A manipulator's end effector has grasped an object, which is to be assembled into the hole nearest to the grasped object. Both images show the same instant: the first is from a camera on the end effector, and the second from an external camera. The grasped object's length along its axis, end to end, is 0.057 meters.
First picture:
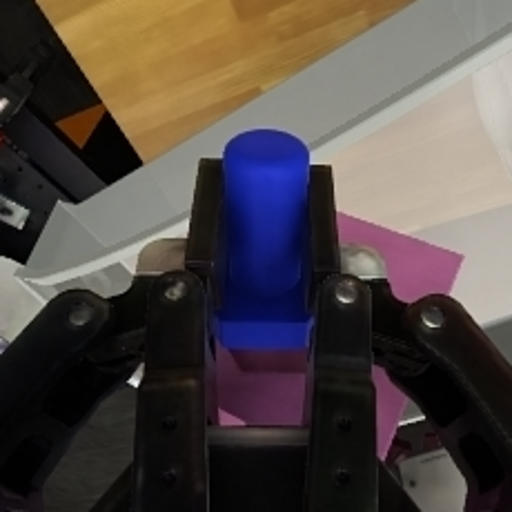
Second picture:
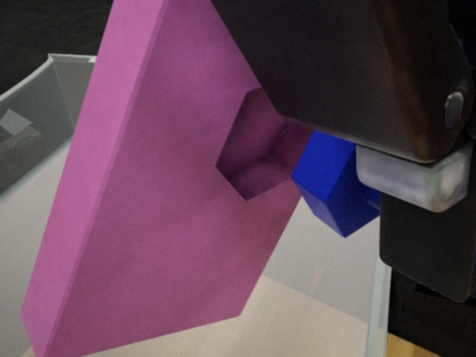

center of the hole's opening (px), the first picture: (276, 327)
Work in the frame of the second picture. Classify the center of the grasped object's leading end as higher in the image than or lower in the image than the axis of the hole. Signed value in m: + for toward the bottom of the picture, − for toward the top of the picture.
-0.0114
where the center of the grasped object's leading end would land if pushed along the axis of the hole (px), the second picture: (288, 107)
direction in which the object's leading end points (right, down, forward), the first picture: [-0.05, 0.71, 0.71]
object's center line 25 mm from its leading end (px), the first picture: (265, 242)
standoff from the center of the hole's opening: 0.0281 m
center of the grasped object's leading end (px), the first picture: (264, 299)
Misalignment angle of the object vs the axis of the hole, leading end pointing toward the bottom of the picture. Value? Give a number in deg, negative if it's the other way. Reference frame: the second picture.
0
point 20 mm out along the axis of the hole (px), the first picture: (277, 293)
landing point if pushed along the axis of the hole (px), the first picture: (263, 348)
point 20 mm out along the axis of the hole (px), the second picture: (316, 166)
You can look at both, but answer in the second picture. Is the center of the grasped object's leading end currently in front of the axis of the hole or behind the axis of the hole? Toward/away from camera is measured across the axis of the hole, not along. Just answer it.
in front
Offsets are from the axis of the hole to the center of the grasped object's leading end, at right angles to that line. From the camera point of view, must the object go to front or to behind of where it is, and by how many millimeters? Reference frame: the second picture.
To behind, 3.4 mm
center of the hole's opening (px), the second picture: (275, 139)
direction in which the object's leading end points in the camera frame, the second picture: [-0.60, -0.50, 0.62]
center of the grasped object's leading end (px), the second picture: (352, 144)
